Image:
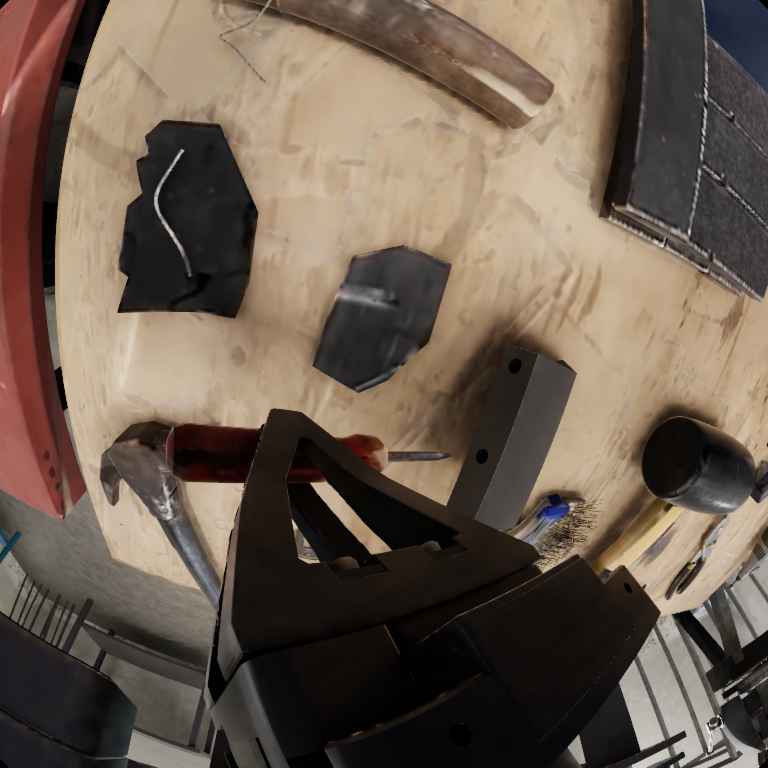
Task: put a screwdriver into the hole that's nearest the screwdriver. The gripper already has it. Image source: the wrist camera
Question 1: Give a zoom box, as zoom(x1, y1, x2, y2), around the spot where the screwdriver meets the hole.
zoom(380, 400, 520, 540)
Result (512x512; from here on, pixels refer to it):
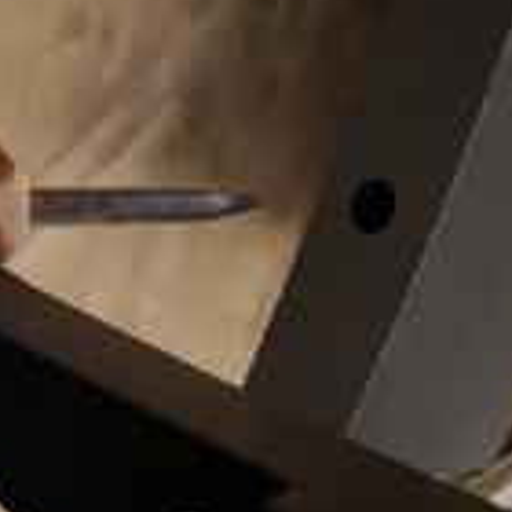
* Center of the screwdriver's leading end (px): (256, 202)
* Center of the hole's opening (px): (372, 206)
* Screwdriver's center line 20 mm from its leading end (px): (138, 205)
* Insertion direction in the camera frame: [0.81, 0.19, 0.56]
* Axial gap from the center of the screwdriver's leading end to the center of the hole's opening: 14 mm
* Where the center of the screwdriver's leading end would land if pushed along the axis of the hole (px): (328, 209)
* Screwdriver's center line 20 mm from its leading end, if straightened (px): (134, 190)
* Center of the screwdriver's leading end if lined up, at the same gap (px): (300, 200)
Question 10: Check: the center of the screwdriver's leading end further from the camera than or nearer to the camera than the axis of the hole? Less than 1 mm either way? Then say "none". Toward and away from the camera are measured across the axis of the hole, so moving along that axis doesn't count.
Further
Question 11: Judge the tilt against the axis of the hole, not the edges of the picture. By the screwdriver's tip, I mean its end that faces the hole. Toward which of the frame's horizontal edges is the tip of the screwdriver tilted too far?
Toward the top edge
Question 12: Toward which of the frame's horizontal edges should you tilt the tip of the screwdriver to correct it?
Toward the bottom edge
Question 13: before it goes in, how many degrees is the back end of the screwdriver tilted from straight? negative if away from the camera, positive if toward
+2°
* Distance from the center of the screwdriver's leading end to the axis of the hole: 7 mm
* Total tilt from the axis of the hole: 5 degrees
